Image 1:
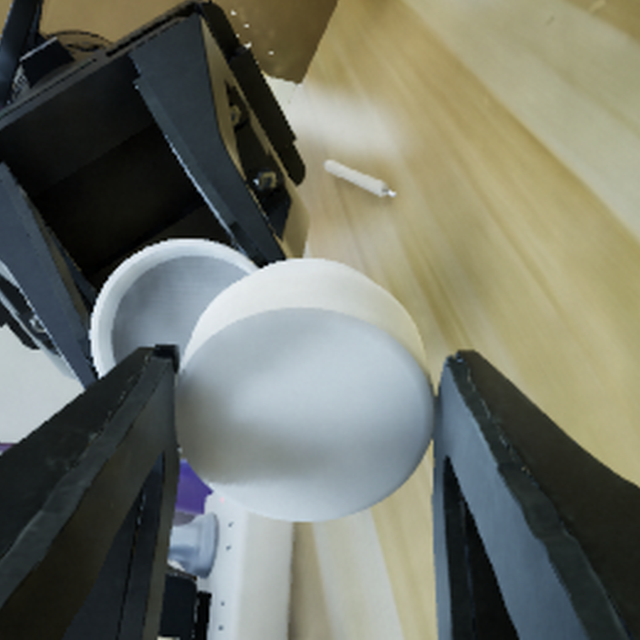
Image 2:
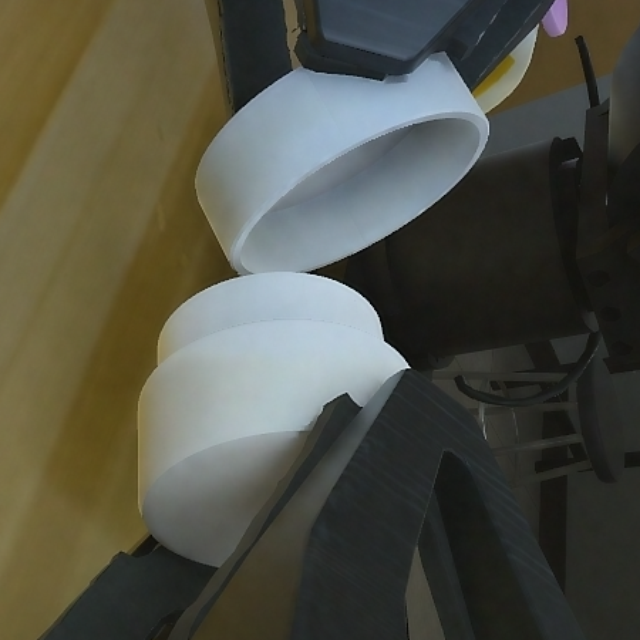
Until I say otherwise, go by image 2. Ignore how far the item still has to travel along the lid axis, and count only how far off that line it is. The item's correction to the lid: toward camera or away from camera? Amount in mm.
Toward camera, 9.5 mm.
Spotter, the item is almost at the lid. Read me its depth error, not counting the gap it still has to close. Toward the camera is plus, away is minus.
-9.5 mm
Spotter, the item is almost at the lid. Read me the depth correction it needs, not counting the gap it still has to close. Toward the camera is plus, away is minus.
+9.5 mm
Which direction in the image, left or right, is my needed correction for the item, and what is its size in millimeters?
Right, 17.9 mm
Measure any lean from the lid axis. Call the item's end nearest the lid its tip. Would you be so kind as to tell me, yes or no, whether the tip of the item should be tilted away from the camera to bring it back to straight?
No
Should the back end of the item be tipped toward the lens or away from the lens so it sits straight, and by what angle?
Away from the lens, 26°
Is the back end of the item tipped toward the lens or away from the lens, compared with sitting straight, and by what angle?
Toward the lens, 26°
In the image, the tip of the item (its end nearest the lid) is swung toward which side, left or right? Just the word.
right
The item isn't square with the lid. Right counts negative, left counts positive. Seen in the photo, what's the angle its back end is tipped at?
14°
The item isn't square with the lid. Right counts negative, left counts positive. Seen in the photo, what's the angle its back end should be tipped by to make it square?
-14°
